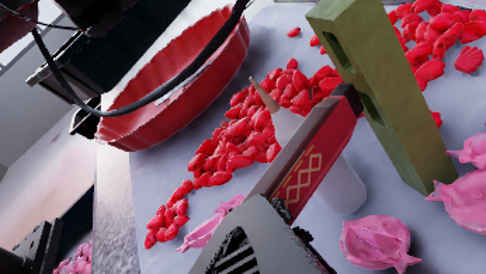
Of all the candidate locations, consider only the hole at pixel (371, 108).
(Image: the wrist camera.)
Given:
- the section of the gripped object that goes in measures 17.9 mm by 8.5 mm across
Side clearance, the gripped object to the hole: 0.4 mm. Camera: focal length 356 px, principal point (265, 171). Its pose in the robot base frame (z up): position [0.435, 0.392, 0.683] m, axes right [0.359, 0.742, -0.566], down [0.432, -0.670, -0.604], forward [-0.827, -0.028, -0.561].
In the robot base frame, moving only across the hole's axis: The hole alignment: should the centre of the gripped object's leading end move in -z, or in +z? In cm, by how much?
1.28 cm -z

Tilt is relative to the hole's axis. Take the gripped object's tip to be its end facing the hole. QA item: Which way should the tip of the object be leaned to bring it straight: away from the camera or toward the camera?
The tip should be leaned 20° toward the camera.

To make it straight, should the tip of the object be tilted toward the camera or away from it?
The tip should be tilted 20° toward the camera.

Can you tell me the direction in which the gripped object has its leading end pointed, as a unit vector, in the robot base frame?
[-0.38, 0.92, -0.05]

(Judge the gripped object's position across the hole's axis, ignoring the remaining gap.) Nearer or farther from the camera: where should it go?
farther

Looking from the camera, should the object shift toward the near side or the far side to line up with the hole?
Far side

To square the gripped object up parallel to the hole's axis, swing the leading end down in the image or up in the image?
down

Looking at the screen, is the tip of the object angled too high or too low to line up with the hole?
Too high

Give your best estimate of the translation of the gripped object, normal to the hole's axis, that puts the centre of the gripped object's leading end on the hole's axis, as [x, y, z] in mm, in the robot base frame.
[-2.4, 0.0, -12.8]

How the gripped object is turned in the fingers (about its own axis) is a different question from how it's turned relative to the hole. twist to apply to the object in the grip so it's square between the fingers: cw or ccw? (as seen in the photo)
ccw

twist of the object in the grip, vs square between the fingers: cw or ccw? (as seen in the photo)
cw
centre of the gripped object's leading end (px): (352, 95)
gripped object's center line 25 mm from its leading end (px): (318, 141)
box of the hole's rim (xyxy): [355, 89, 386, 127]
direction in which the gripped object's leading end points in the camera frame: [0.57, -0.75, 0.32]
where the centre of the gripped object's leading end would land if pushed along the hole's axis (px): (361, 87)
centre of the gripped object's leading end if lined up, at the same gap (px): (362, 116)
